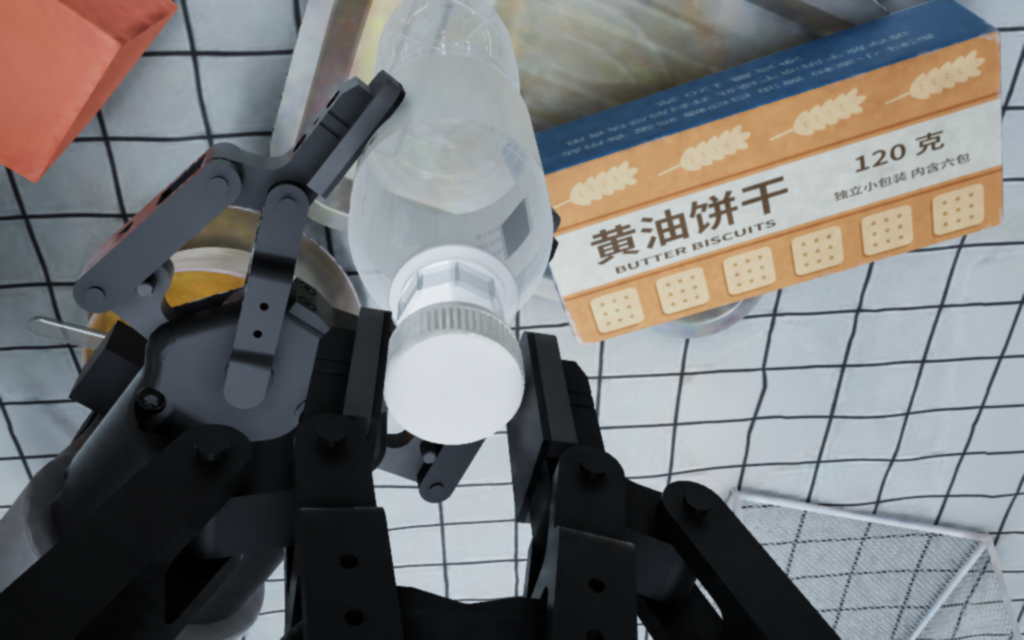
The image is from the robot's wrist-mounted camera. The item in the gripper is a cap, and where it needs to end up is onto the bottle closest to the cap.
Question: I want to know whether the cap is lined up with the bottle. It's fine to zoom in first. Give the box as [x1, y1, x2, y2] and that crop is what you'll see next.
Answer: [360, 220, 590, 450]
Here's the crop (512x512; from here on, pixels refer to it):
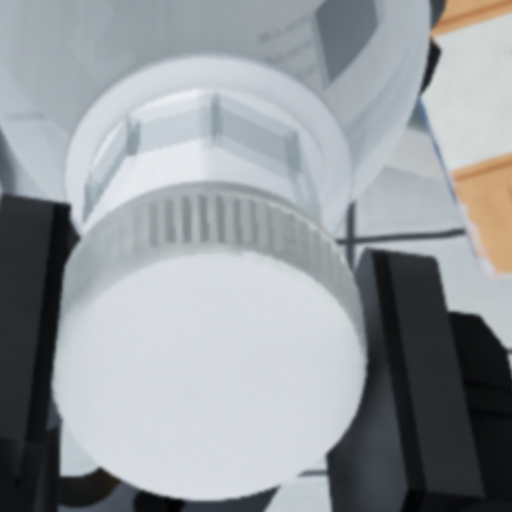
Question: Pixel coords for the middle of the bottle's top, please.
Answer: (203, 239)
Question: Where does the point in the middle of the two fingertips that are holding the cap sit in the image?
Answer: (203, 339)
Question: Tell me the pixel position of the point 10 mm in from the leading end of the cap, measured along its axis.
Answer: (209, 368)
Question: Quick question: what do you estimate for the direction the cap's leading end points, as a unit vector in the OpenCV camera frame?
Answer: [-0.09, -0.51, 0.86]
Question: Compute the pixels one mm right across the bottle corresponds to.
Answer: 9.9
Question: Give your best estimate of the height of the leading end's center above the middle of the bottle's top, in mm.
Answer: 10
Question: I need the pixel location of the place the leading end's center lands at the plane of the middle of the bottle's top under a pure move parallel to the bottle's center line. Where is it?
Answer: (205, 251)
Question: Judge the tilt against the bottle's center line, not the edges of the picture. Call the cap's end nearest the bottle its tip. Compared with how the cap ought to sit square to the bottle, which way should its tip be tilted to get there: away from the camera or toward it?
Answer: Toward it
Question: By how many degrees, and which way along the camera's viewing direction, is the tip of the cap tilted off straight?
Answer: 4° away from the camera
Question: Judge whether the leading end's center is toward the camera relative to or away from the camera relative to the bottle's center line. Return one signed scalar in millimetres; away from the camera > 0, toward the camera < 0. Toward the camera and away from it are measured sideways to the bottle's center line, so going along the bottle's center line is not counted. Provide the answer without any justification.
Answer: 2
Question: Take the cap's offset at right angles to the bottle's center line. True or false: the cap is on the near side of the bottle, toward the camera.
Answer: False
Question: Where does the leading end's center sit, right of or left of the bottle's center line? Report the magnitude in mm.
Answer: 0 mm
